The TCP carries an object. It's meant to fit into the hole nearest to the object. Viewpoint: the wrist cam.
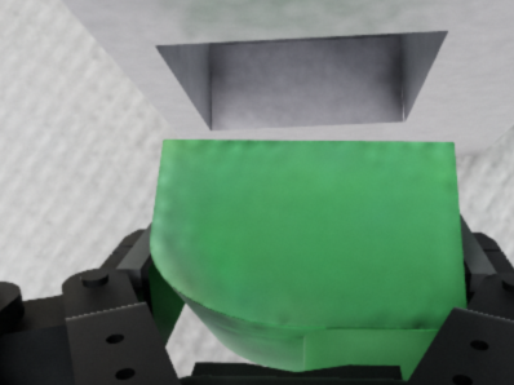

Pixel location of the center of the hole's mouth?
[304, 91]
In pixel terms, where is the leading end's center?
[309, 200]
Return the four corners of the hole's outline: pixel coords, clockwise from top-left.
[154, 45], [448, 30], [405, 121], [210, 130]
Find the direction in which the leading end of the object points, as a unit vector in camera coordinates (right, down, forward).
[0.03, -0.93, 0.37]
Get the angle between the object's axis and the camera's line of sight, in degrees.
65.9°
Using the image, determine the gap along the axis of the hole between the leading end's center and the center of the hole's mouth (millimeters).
30 mm
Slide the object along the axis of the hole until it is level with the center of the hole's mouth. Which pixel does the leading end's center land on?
[305, 92]
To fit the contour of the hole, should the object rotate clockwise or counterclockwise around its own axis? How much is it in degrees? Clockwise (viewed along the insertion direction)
counterclockwise, 0.1°
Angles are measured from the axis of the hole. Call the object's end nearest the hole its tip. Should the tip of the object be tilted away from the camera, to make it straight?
No
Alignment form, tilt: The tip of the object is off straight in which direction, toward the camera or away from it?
The tip is off straight by 14.5° away from the camera.
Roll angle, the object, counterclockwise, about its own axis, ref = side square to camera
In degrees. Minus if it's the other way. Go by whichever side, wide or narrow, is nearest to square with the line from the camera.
1.7
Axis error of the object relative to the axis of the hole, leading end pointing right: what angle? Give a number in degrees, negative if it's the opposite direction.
3.4
